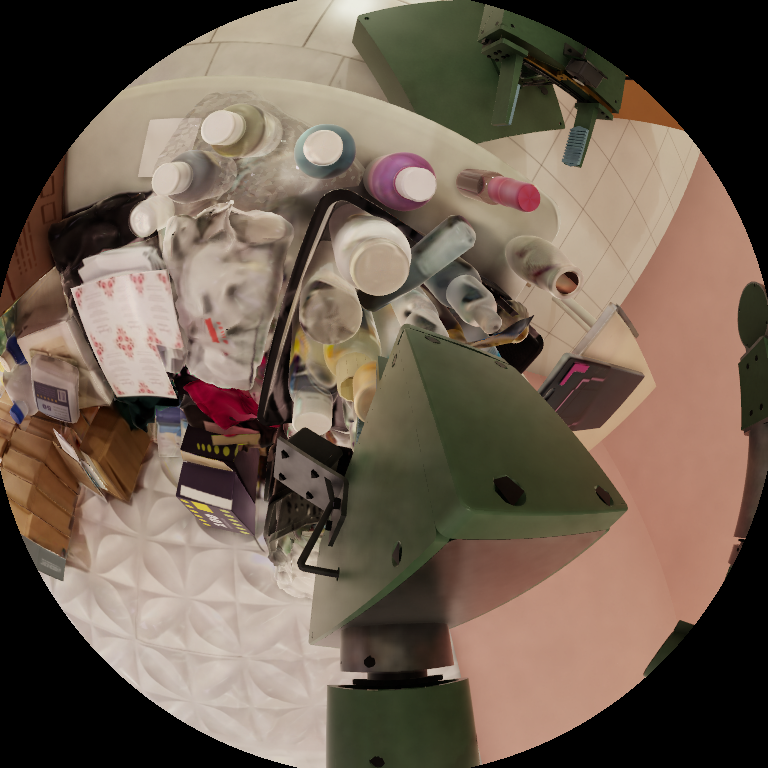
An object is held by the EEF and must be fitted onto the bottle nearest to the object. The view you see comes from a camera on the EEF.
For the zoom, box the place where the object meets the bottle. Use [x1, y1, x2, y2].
[300, 290, 430, 420]
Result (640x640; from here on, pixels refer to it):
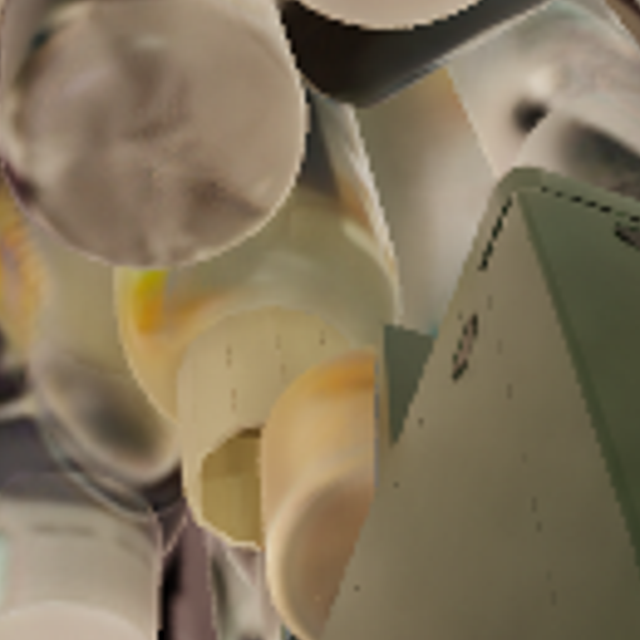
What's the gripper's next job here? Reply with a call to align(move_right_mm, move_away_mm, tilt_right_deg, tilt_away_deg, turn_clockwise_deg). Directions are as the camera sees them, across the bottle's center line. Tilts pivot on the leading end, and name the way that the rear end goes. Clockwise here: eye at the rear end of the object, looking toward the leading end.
align(-17.2, 12.1, 1, 15, 0)
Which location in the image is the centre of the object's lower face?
[381, 453]
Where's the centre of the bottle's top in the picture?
[283, 486]
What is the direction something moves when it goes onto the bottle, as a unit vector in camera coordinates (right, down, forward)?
[-0.17, -0.70, 0.69]
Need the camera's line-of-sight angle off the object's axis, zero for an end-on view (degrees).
31
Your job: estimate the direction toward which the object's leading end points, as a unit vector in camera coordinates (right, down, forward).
[-0.13, -0.51, 0.85]
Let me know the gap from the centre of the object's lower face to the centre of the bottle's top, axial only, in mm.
8.4
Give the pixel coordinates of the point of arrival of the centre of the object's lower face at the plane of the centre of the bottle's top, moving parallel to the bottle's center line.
[374, 418]
